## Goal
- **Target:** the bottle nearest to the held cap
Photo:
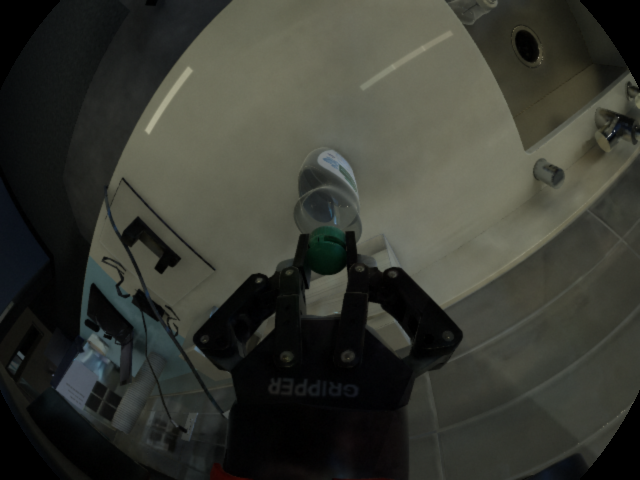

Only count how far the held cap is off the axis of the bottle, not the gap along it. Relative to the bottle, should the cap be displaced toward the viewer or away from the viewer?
Away from the viewer
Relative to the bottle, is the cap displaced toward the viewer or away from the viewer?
Toward the viewer
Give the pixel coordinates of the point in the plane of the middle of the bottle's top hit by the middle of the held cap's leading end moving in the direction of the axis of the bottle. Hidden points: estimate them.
(328, 233)
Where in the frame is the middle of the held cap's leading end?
(327, 242)
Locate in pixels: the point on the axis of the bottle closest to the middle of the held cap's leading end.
(326, 248)
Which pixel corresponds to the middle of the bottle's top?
(327, 239)
